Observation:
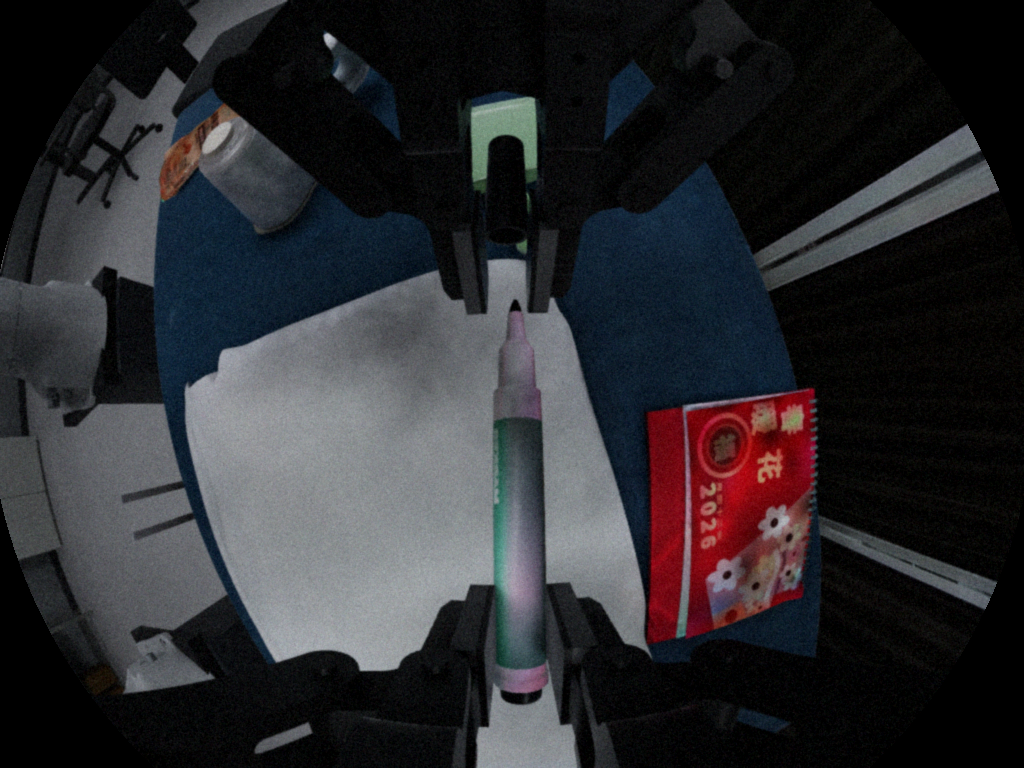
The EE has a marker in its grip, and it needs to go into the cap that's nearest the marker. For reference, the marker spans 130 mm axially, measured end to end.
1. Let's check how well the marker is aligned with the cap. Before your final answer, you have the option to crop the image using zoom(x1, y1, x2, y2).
zoom(390, 190, 620, 420)
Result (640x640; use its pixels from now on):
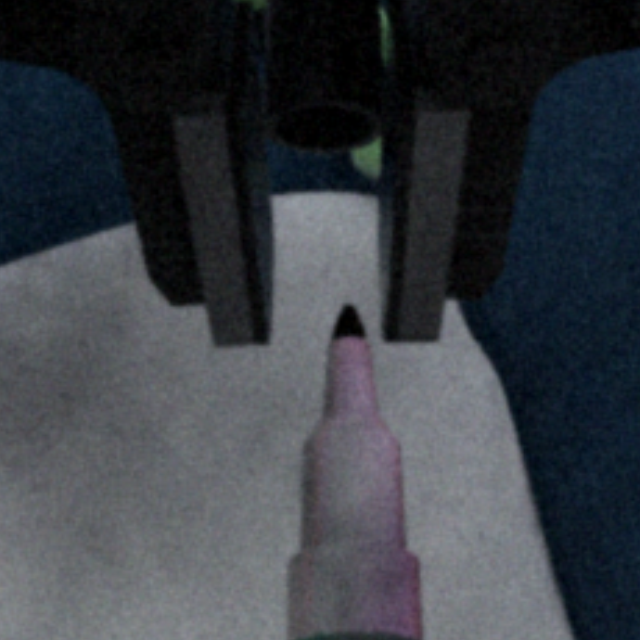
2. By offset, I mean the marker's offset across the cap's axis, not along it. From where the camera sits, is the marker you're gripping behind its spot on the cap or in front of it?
Behind
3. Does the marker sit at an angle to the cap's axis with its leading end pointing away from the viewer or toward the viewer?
Away
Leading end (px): (348, 307)
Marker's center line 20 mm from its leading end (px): (351, 450)
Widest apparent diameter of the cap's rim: 98 px
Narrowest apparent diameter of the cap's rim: 43 px
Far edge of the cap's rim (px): (324, 148)
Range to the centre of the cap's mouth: 13.0 cm
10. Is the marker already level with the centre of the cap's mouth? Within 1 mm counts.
No
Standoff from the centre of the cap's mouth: 22.4 mm
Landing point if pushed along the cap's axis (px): (346, 147)
